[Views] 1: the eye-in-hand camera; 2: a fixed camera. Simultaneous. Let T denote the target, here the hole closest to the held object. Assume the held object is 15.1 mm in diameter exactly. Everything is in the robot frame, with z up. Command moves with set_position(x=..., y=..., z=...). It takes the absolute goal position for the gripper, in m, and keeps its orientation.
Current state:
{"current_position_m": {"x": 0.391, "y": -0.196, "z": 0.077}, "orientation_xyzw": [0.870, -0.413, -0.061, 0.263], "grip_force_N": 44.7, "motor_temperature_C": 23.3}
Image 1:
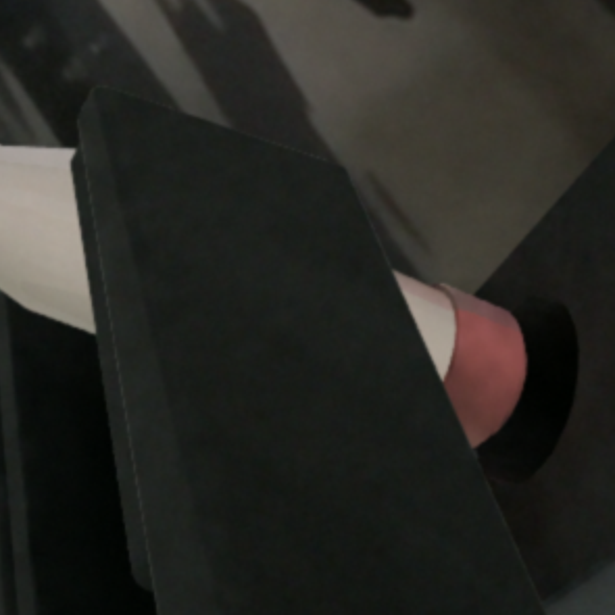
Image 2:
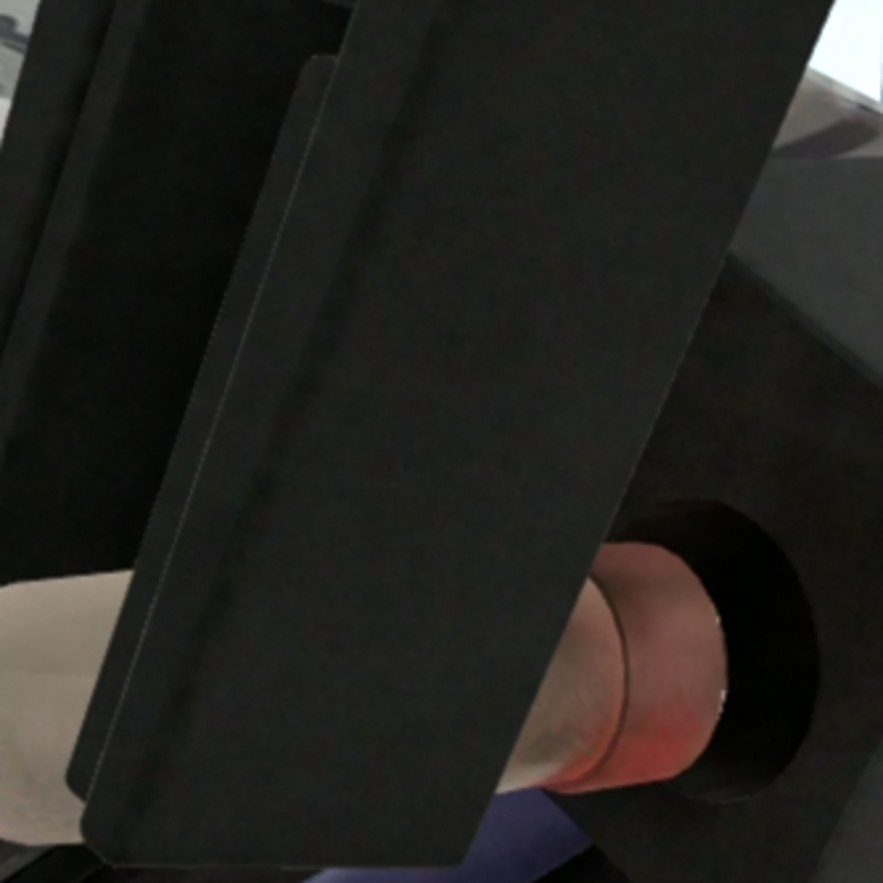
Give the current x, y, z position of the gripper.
{"x": 0.391, "y": -0.196, "z": 0.077}
